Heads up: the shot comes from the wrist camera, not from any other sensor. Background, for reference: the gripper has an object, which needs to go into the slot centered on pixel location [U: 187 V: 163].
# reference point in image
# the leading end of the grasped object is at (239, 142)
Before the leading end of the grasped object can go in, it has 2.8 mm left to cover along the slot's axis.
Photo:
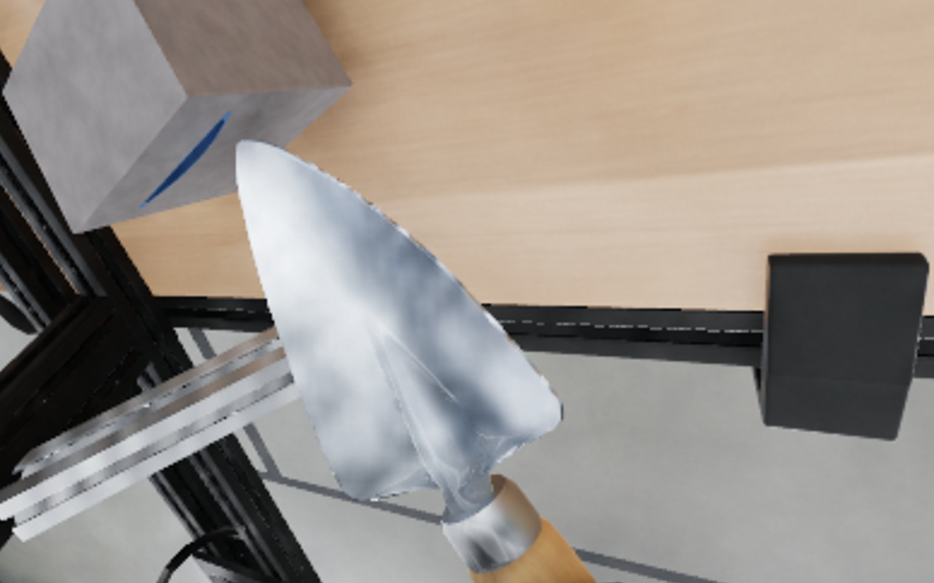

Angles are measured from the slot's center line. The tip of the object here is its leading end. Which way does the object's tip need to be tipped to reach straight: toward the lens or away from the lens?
Toward the lens, by 4.3°.

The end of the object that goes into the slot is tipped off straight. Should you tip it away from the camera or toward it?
toward

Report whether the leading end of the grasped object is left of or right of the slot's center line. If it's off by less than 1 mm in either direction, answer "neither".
right

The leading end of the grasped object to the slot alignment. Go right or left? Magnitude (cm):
left, 1.14 cm

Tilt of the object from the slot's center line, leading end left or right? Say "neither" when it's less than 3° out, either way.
left

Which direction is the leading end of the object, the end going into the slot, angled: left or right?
left

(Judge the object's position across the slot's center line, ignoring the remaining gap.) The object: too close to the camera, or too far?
Too close

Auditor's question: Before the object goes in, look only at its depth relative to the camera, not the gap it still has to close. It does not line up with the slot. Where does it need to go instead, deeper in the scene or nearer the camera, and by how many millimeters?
Deeper in the scene, 3.9 mm
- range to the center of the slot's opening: 12.2 cm
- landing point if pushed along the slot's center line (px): (232, 131)
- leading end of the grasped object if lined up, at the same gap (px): (193, 174)
